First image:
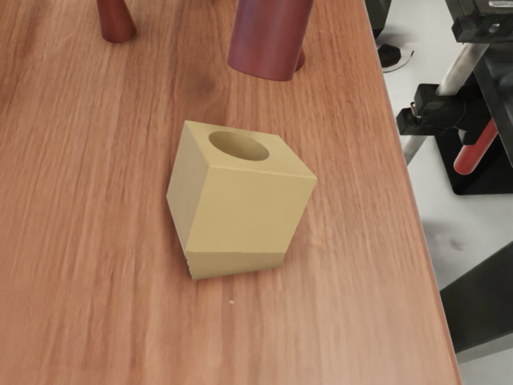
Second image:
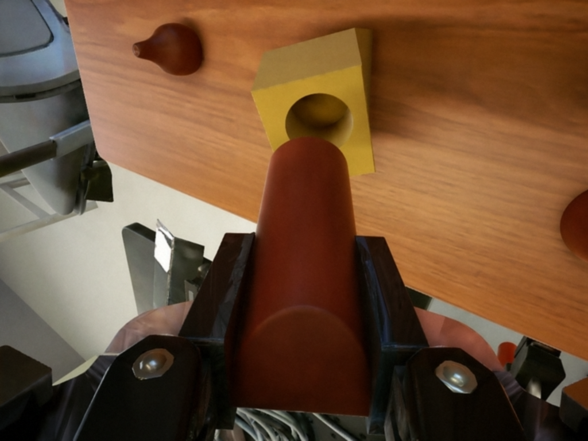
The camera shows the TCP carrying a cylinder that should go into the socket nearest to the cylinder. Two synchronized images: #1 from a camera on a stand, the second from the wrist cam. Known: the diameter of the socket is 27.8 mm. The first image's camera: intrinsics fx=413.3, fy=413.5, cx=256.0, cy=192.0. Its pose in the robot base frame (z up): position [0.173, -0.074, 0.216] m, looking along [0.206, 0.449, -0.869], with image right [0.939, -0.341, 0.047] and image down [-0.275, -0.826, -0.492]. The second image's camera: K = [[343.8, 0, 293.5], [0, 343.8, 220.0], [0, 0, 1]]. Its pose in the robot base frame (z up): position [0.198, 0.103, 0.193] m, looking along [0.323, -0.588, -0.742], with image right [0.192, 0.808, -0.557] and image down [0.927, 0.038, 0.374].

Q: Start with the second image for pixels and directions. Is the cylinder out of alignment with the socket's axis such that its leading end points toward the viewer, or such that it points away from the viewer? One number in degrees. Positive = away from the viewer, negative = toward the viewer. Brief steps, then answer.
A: Leading end at (307, 172)
50 mm back along its center line: (304, 293)
If it were straight, that would be at (301, 302)
The difference has a component of 8.8 px toward the viewer
At about 2.32 px/mm, that's 8.8 / 2.32 = 3.8 mm
Its tail end leans asin(3.8 / 50) = 4° that way, so its leading end points away from the viewer
=> 4
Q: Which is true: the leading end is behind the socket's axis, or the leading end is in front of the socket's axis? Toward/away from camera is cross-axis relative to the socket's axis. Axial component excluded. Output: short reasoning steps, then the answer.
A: The second image: leading end at (307, 172), socket at (318, 125)
The first image: leading end at (259, 70), socket at (239, 145)
Let g be the gap along the axis, d the offset away from the second image's camera, and s the offset to the right in the second image
s ≈ -3.5 mm
In the second image it looks 15.1 mm out along the axis: 0.5 g + 0.86 d + 0.02 s = 15.1
In the first image it looks 30.3 mm out along the axis: 0.93 g + 0.07 d + 0.35 s = 30.3
Solving: g = 34.1 mm, d = -2.2 mm
=> In front
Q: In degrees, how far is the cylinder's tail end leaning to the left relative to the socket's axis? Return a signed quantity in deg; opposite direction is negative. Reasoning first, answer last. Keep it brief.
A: Leading end at (307, 172)
50 mm back along its center line: (304, 293)
If it were straight, that would be at (301, 302)
The difference has a component of 2.5 px to the right
At about 4.3 px/mm, that's 2.5 / 4.3 = 0.6 mm
Its tail end leans asin(0.6 / 50) = 1° that way, so its leading end points to the left
=> -1
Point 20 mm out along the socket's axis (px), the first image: (253, 102)
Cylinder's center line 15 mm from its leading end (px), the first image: (268, 30)
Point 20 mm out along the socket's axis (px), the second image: (318, 153)
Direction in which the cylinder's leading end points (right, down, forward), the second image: [0.05, -0.66, 0.75]
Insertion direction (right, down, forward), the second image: [0.06, -0.71, 0.70]
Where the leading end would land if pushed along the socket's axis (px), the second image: (310, 121)
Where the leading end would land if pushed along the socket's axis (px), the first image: (235, 147)
